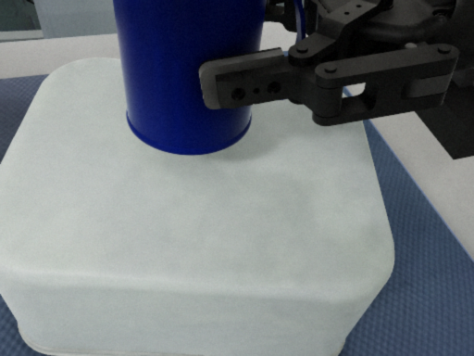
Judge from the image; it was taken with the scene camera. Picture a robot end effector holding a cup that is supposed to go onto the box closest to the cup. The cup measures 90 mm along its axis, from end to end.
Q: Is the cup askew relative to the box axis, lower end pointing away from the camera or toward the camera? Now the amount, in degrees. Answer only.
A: toward, 5°
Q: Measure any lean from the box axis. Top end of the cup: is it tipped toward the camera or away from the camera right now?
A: away
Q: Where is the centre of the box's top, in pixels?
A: (200, 149)
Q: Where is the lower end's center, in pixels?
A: (190, 114)
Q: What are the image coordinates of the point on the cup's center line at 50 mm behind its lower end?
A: (190, 34)
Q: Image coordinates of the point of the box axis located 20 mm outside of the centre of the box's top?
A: (202, 127)
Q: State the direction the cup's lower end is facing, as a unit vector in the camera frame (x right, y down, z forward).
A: [-0.09, 0.70, 0.71]
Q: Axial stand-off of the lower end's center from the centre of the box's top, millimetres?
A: 29 mm
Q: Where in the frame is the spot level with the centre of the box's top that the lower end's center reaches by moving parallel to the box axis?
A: (188, 148)
